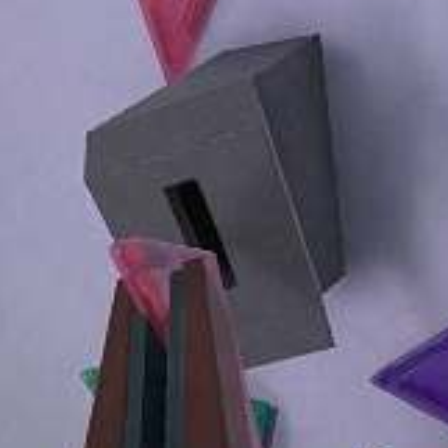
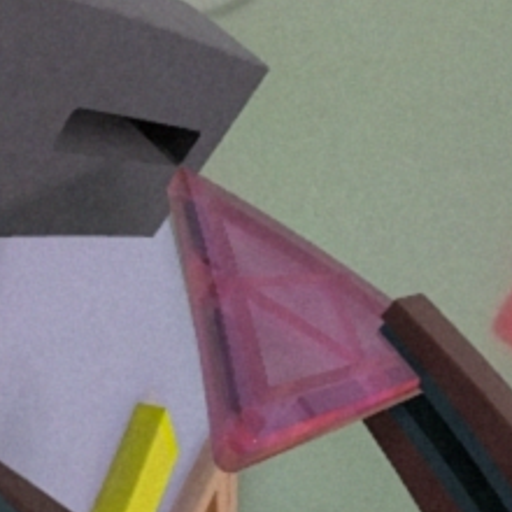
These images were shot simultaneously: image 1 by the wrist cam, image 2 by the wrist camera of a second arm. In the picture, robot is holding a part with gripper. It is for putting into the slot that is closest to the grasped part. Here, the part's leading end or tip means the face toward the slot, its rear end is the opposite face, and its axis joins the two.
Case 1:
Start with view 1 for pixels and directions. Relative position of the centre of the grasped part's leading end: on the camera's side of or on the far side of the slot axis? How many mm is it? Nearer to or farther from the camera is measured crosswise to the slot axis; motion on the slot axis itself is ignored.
camera's side, 2.3 mm
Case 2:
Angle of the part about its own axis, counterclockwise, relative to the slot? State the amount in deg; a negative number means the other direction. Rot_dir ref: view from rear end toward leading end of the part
+1
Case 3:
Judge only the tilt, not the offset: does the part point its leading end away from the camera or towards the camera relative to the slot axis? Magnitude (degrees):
towards, 1°
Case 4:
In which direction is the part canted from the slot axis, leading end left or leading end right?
right
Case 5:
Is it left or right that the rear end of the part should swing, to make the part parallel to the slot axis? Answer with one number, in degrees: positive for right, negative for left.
+3
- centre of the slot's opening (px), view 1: (202, 239)
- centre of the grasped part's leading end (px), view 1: (204, 256)
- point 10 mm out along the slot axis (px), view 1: (205, 262)
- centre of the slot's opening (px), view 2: (133, 139)
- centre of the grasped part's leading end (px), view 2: (174, 177)
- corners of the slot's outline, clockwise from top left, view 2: (74, 106), (202, 132), (179, 167), (49, 151)
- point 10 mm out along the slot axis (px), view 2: (169, 175)
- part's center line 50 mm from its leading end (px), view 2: (376, 388)
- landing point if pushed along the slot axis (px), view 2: (138, 142)
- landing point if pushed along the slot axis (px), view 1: (201, 232)
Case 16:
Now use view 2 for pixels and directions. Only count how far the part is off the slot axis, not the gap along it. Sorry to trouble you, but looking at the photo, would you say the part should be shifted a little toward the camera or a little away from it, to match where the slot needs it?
toward
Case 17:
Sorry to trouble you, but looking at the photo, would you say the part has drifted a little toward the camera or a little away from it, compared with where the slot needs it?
away
